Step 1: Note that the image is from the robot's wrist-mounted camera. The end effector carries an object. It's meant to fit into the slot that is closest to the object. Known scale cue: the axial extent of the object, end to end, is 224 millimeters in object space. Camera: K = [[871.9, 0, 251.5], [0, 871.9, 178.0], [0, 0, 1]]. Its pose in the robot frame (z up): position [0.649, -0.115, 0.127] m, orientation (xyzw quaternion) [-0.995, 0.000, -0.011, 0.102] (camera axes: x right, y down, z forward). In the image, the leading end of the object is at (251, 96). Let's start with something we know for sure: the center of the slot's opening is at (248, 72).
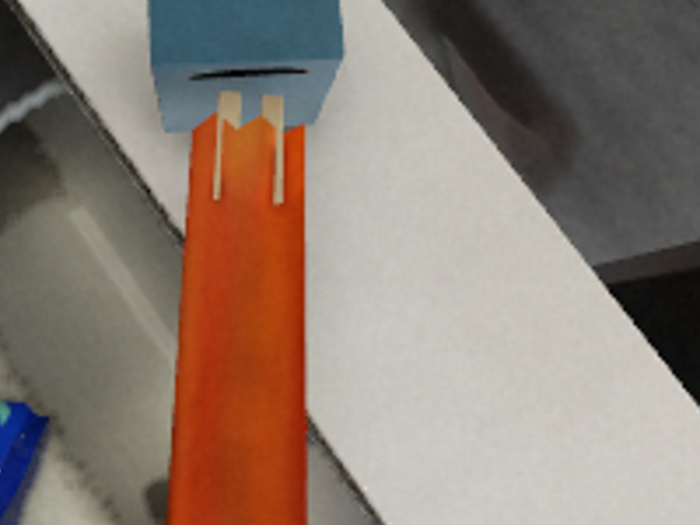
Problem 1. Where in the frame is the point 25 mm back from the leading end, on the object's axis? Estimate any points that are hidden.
(248, 193)

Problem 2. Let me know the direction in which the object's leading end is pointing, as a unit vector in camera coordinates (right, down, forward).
[0.03, -0.88, 0.47]

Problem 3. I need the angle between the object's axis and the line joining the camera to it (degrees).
57

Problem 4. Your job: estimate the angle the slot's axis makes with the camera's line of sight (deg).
72

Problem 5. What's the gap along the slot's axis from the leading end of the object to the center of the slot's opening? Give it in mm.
5 mm

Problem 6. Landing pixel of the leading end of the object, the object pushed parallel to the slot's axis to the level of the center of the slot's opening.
(249, 78)

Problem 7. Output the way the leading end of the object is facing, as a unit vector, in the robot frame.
[0.04, 0.96, -0.28]

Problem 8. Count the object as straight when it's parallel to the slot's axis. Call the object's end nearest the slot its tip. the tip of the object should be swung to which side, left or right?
left

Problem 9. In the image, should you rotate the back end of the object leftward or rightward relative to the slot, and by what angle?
Rightward, 5°

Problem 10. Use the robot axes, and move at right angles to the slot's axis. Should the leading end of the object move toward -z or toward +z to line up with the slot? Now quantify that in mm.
Hard to tell from this view: somewhere between 2 mm -z and 9 mm +z. I'd look again from closer, or from another side.

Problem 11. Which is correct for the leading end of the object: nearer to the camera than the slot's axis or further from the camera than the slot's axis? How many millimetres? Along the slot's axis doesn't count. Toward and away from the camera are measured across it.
Unclear from this view: somewhere between 0 mm and 11 mm further. A closer look or another angle would help.

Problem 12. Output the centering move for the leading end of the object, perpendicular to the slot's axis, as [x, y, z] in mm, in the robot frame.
[-0.3, 0.0, 3.8]

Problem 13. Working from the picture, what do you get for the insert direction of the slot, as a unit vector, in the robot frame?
[-0.07, 1.00, 0.00]

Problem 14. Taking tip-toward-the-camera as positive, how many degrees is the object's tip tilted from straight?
-17 degrees
